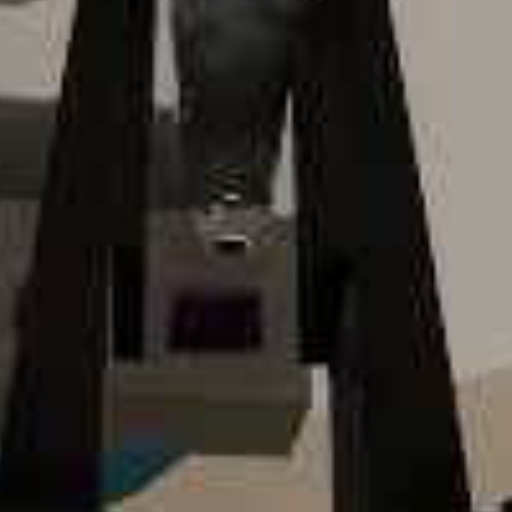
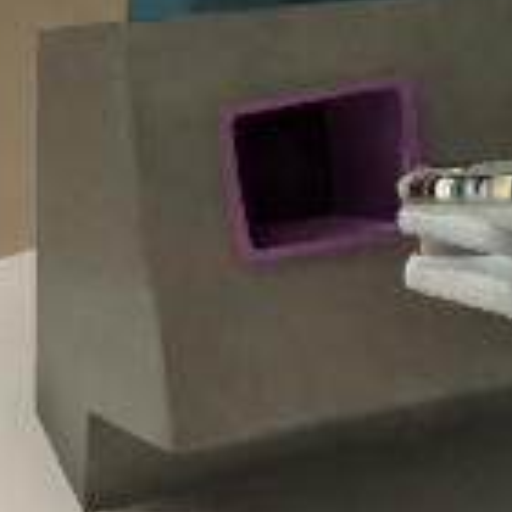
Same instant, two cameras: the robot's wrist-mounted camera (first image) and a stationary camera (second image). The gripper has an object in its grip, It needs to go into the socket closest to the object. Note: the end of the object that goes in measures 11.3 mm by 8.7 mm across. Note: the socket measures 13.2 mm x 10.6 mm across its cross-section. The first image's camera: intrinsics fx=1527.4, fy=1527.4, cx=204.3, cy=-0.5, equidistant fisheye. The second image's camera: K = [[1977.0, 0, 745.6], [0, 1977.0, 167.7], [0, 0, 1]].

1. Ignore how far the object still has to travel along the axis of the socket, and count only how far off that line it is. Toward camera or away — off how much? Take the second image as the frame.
1 mm away from the camera.
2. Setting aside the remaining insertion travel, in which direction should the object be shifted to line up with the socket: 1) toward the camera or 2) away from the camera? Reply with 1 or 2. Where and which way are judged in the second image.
1
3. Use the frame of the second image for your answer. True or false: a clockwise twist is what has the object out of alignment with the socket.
True
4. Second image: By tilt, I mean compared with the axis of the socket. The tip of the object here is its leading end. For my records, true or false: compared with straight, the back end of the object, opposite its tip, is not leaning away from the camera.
False
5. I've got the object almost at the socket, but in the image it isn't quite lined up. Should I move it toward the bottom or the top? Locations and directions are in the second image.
top
